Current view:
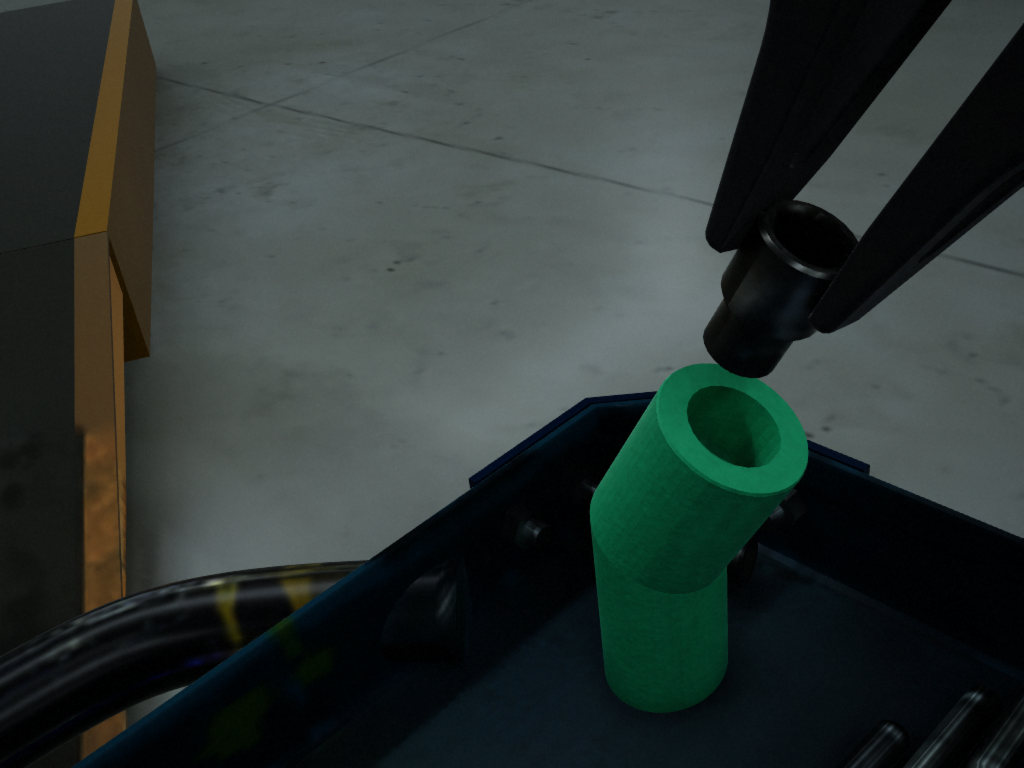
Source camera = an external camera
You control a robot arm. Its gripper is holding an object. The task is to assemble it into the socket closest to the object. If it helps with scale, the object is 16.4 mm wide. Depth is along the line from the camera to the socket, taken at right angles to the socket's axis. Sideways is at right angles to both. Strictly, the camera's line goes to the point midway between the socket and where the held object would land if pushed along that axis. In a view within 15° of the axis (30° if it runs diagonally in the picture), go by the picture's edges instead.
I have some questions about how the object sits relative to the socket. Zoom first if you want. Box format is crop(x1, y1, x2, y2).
crop(600, 200, 920, 520)
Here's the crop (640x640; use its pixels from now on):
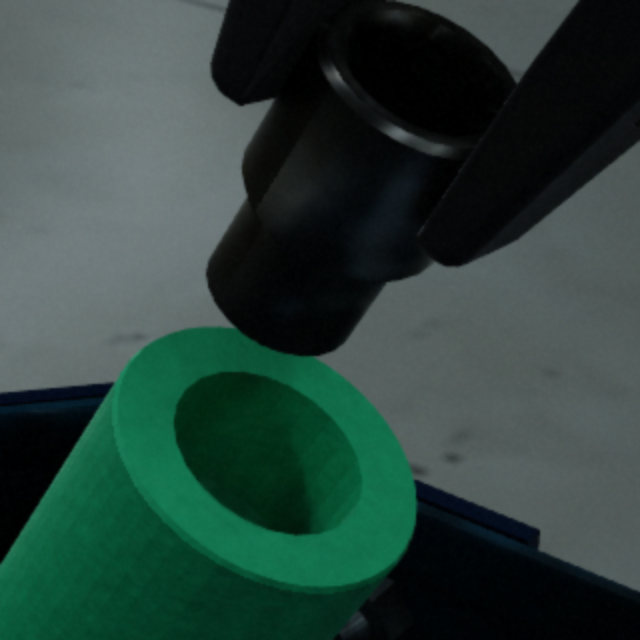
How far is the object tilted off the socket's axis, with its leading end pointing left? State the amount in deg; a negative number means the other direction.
-0.8
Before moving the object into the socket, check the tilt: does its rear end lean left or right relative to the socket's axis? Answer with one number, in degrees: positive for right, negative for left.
-0.8
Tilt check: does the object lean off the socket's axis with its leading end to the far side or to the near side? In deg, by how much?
far side, 0.6°
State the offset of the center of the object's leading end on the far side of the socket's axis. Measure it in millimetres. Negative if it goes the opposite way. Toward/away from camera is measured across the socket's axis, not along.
-6.5
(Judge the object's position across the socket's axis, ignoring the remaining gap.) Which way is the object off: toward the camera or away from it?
Toward the camera, 6.5 mm.
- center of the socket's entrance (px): (268, 451)
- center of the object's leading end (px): (276, 300)
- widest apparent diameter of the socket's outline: 209 px
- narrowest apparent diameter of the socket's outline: 137 px
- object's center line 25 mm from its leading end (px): (425, 72)
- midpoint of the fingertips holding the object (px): (355, 167)
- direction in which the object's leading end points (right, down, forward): [-0.28, 0.63, 0.72]
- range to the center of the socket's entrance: 19.9 cm
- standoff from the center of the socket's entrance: 19.6 mm
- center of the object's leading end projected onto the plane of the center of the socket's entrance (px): (175, 448)
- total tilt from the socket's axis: 1.0°
